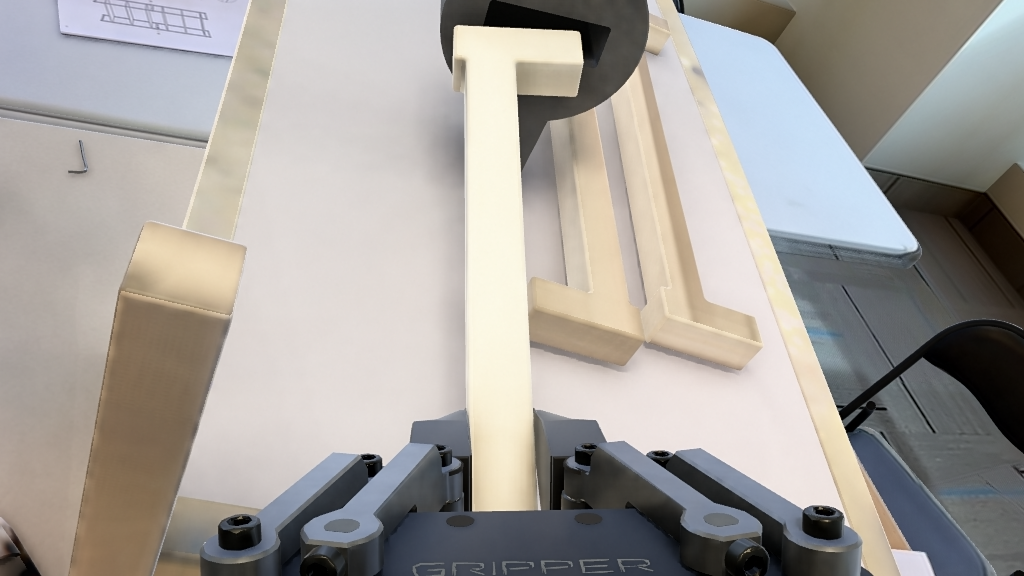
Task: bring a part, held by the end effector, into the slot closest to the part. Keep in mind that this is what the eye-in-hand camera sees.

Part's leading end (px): (515,45)
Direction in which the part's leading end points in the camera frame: [-0.03, -0.84, 0.54]
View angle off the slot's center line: 30.1°
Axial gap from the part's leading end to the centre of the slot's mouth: 5 mm
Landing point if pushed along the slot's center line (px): (515,37)
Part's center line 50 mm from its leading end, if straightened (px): (523,132)
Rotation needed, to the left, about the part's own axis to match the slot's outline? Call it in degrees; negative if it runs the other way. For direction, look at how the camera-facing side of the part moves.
-11.1
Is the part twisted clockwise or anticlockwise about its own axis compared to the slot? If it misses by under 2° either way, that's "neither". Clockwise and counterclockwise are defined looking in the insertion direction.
Anticlockwise
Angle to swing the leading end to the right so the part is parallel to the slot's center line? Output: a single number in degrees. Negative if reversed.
-2.1
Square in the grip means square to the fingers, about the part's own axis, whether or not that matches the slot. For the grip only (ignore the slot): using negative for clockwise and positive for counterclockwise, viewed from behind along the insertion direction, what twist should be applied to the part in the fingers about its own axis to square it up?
2.0°
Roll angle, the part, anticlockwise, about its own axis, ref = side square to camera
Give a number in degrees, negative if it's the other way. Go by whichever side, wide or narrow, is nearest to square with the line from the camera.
-7.0
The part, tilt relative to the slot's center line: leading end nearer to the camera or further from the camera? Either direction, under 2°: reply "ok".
Nearer
